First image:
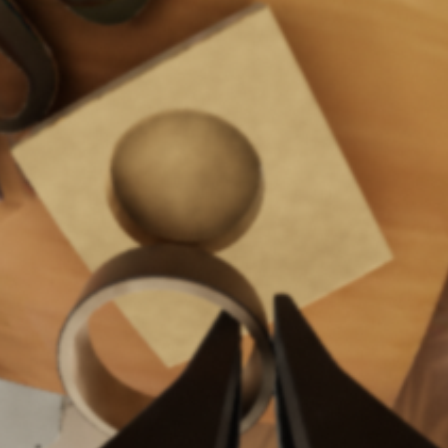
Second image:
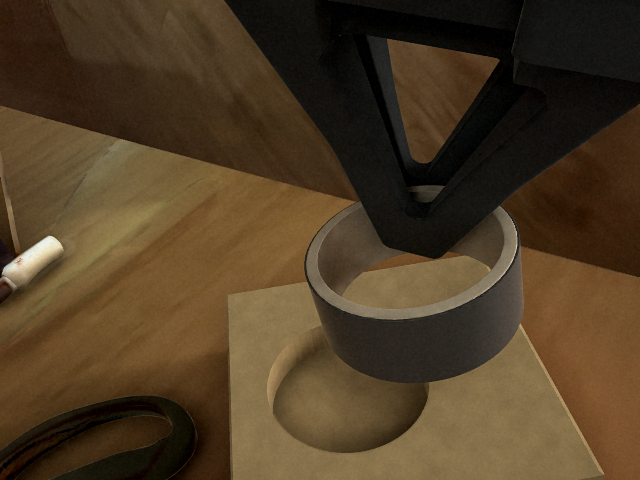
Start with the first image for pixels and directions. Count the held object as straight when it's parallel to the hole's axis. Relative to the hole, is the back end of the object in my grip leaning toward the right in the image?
No
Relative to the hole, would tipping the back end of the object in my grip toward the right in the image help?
Yes
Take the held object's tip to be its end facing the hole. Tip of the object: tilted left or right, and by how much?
Right by 1.7°
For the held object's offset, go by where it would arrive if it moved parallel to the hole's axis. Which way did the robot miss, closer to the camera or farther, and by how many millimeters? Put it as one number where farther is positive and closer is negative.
+21.1 mm
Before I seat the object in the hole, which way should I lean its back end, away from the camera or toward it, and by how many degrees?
Away from the camera, by 8.5 degrees.
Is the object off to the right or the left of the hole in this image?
The left
